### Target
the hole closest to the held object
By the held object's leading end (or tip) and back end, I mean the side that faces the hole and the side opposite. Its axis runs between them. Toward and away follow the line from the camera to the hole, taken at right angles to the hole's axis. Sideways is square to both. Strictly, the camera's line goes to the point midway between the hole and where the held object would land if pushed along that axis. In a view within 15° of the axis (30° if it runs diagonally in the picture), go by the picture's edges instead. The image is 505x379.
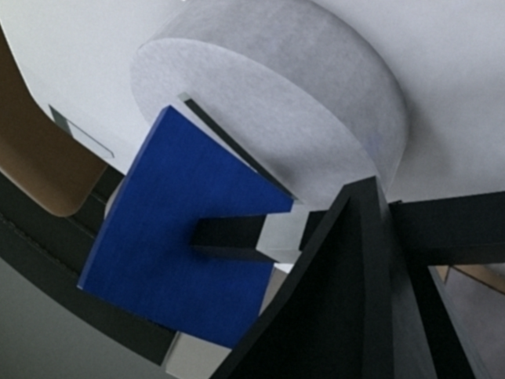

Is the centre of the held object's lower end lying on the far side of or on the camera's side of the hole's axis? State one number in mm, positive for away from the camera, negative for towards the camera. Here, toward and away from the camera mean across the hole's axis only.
-13.3
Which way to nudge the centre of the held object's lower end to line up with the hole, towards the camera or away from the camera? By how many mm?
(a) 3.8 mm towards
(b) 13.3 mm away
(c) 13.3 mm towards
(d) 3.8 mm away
b
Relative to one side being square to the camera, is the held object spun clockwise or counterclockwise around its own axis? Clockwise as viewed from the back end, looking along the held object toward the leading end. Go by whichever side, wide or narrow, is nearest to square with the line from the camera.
clockwise
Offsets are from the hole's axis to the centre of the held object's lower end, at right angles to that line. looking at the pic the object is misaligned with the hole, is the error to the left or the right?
to the left
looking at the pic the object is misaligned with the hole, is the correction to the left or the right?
to the right
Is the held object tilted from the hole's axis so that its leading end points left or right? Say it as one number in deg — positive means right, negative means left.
-7
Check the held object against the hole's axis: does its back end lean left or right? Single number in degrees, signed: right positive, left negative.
7
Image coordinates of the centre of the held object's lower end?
(232, 158)
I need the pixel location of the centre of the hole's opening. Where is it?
(243, 154)
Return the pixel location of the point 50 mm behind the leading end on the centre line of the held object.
(190, 265)
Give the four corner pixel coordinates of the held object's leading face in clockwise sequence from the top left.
(161, 108), (170, 103), (294, 200), (284, 201)
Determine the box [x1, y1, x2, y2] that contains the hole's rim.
[182, 98, 299, 200]
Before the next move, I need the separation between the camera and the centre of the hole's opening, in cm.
19.1 cm
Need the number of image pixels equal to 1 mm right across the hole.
2.1
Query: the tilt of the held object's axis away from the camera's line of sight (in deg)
65°
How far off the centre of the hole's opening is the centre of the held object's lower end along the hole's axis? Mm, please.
10.2 mm
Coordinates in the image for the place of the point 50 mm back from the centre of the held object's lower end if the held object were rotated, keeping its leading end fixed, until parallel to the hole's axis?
(174, 258)
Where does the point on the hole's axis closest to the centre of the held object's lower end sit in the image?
(233, 171)
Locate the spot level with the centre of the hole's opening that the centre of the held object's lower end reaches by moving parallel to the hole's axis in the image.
(243, 140)
